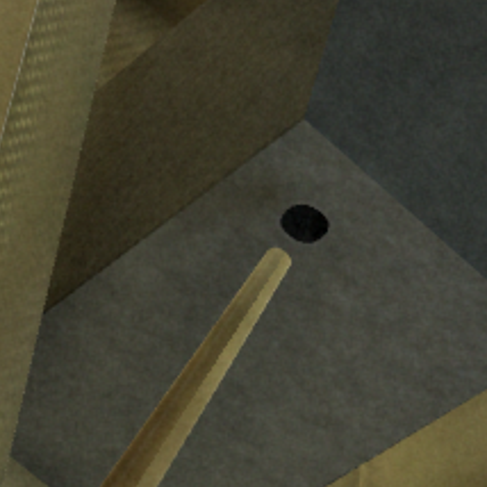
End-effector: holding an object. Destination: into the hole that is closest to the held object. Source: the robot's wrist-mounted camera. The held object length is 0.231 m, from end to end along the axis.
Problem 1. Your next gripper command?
Swing the object's rear end 12.4 degrees right and 4.0 degrees toward the camera, pivoting on its leading end. Shift the object 0.17 cm right and 0.35 cm away from the camera. Then slide it straight in.
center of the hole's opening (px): (304, 223)
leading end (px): (278, 258)
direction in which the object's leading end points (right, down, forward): [0.46, -0.59, 0.67]
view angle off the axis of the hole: 40.0 degrees
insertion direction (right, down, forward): [0.25, -0.61, 0.75]
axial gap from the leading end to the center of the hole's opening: 1.08 cm
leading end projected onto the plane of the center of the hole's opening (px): (296, 196)
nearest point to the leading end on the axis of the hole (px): (287, 286)
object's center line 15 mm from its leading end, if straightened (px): (252, 351)
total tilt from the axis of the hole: 13.0 degrees
